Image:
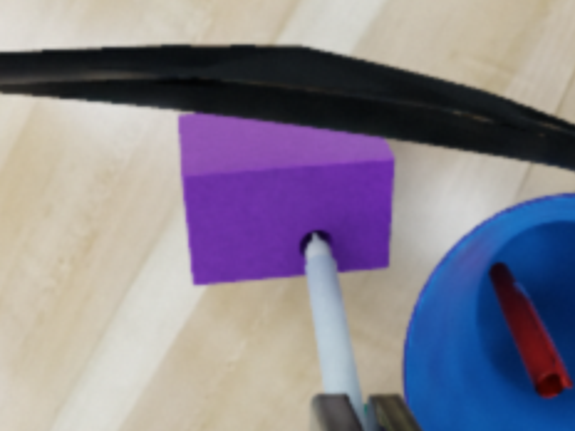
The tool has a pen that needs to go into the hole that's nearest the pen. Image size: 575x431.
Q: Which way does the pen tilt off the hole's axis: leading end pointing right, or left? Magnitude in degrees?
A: Right, 4°
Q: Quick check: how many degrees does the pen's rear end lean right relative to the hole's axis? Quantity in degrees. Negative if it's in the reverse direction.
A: -4
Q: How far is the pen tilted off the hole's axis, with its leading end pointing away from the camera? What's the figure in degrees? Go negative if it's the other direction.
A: -5
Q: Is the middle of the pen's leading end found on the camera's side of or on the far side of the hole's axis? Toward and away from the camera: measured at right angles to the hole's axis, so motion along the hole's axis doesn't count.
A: Camera's side
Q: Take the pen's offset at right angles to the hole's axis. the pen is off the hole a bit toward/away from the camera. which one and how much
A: toward, 4.9 mm
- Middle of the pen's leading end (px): (314, 233)
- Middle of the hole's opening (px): (316, 245)
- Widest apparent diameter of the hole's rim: 36 px
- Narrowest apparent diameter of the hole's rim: 30 px
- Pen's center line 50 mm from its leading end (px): (338, 367)
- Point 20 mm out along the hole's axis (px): (329, 287)
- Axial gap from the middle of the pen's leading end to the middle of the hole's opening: 1.2 mm
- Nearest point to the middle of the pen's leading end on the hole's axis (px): (317, 248)
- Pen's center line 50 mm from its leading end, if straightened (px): (350, 352)
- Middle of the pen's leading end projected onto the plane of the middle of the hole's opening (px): (314, 231)
